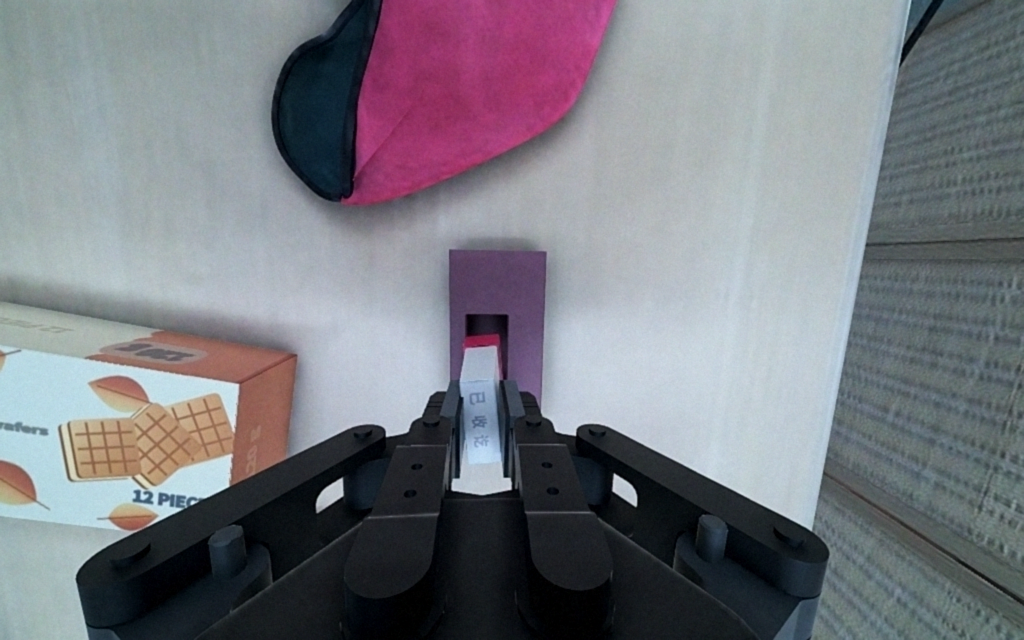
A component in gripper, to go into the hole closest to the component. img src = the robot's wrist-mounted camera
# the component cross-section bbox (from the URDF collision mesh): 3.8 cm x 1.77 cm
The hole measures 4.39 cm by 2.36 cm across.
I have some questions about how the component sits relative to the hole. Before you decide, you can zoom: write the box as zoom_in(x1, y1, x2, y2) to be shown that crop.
zoom_in(370, 240, 570, 440)
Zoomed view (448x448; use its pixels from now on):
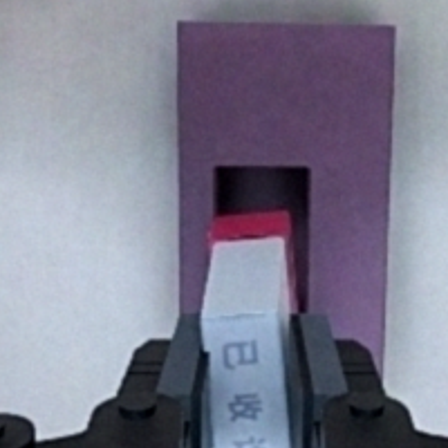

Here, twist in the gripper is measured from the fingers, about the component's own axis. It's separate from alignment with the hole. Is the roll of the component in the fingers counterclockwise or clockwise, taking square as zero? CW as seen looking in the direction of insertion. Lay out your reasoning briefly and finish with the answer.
Across its leading end, its midline runs from (221, 294) to (295, 287)
Square in the fingers, that would run from (221, 290) to (295, 291)
So it's rolled about 6° counterclockwise
=> counterclockwise

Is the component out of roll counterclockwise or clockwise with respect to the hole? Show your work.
Across its leading end, its midline runs from (221, 294) to (295, 287)
Matched to the hole, that would run from (221, 290) to (295, 291)
So it's rolled about 6° counterclockwise
=> counterclockwise

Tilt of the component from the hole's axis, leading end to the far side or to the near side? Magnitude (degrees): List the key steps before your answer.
If it were straight, the component would be seen about 17° from end-on
It's seen about 17° from end-on
Its tail end leans 17 - 17 = 0°
=> 0 degrees

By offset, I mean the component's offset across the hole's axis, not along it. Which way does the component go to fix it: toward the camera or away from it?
Toward the camera, 7.1 mm.
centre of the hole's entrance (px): (261, 253)
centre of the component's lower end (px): (258, 291)

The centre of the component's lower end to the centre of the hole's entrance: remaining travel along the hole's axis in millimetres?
Unclear from nearly end-on: about 0 to 15 mm. A look from the side would settle it.
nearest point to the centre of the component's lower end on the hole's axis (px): (261, 262)
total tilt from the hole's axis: 1 degree
